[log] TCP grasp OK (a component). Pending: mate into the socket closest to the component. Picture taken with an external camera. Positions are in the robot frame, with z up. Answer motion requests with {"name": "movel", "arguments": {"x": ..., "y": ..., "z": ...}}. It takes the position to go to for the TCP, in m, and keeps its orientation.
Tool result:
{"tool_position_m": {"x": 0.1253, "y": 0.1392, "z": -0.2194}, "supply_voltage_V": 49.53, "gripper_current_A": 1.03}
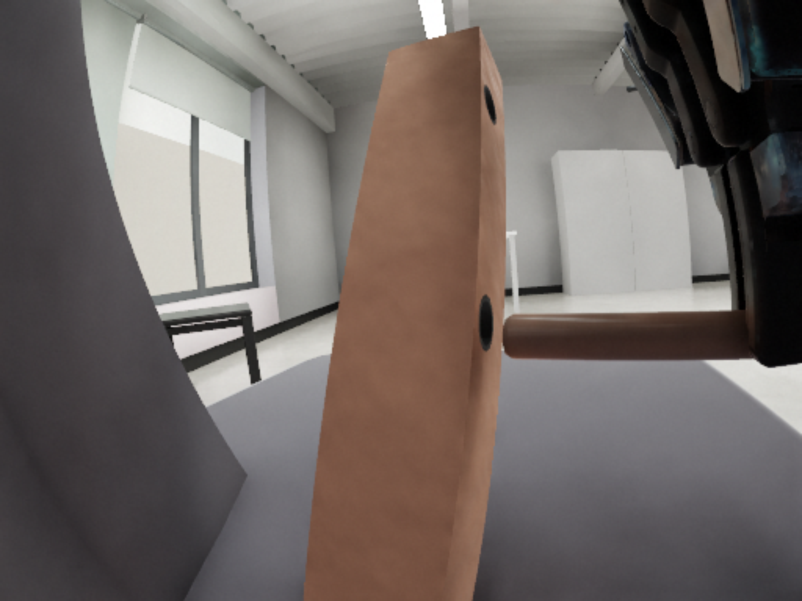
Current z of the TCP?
-0.2194
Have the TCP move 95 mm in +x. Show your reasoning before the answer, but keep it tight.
Now at {"x": 0.1253, "y": 0.1392, "z": -0.2194}
Move by {"x": 0.0950, "y": 0.0000, "z": 0.0000}
x: 0.1253 + 0.0950 = 0.2203
y: 0.1392 + 0.0000 = 0.1392
z: -0.2194 + 0.0000 = -0.2194
=> {"name": "movel", "arguments": {"x": 0.2203, "y": 0.1392, "z": -0.2194}}
